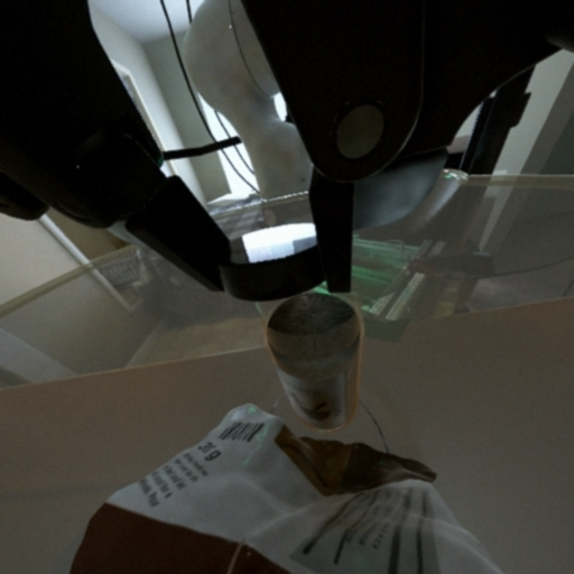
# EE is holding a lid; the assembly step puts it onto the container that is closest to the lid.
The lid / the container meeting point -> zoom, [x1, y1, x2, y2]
[200, 230, 440, 470]
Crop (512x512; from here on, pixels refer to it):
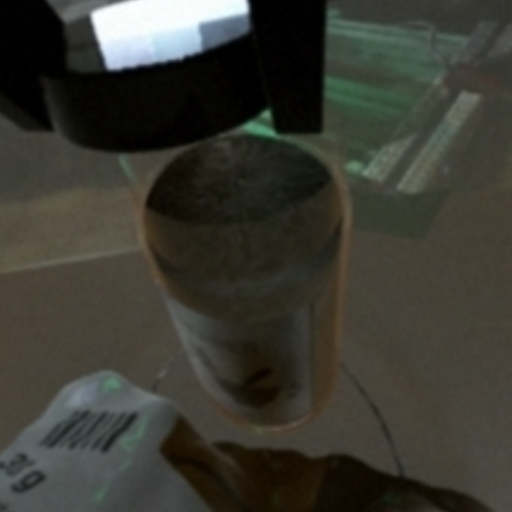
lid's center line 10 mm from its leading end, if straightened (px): (156, 36)
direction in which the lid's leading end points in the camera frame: [0.18, 0.85, 0.50]
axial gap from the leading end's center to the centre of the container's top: 21.7 mm
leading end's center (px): (169, 84)
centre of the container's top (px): (236, 190)
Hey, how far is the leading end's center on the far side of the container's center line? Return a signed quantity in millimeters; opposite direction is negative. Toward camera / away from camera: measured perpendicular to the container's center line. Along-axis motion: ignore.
9.7
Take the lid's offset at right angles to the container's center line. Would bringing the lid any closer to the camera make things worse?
No
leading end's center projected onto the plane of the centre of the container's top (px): (190, 167)
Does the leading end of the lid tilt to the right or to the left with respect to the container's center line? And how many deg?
left, 1°
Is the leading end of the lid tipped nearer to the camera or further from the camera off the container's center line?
nearer
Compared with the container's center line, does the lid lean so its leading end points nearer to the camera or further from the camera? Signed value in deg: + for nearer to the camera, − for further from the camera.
5
